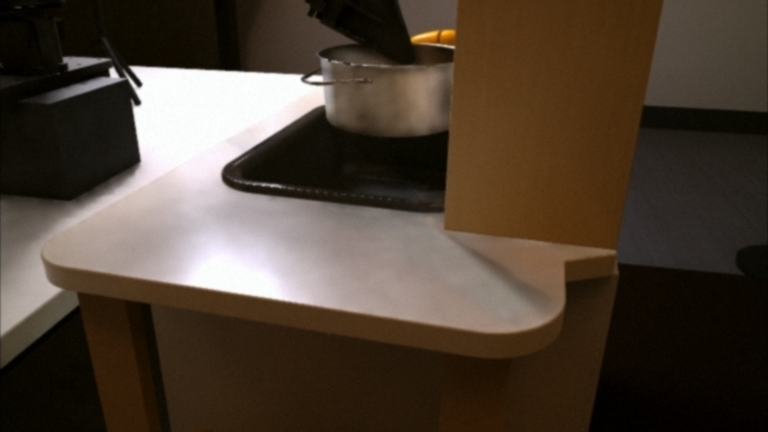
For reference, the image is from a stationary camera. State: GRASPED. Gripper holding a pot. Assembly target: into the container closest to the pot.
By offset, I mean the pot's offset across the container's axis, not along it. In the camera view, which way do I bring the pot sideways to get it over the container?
To the left

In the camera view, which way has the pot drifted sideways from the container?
To the right

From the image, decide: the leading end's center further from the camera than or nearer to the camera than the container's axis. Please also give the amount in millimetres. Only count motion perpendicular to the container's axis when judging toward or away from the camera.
Hard to tell from this view: somewhere between 0.0 mm and 12.0 mm further. I'd look again from closer, or from another side.

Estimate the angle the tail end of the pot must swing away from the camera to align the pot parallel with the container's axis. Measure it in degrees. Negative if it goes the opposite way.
0
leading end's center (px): (394, 119)
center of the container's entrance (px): (381, 140)
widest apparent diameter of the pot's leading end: 131 px
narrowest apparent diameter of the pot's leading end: 34 px
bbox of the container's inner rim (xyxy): [218, 102, 496, 203]
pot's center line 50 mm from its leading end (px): (394, 56)
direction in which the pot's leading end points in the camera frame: [0.00, 0.92, 0.40]
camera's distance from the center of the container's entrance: 48.6 cm
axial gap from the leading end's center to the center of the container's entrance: 14.9 mm
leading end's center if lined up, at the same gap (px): (381, 122)
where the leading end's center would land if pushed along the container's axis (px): (394, 137)
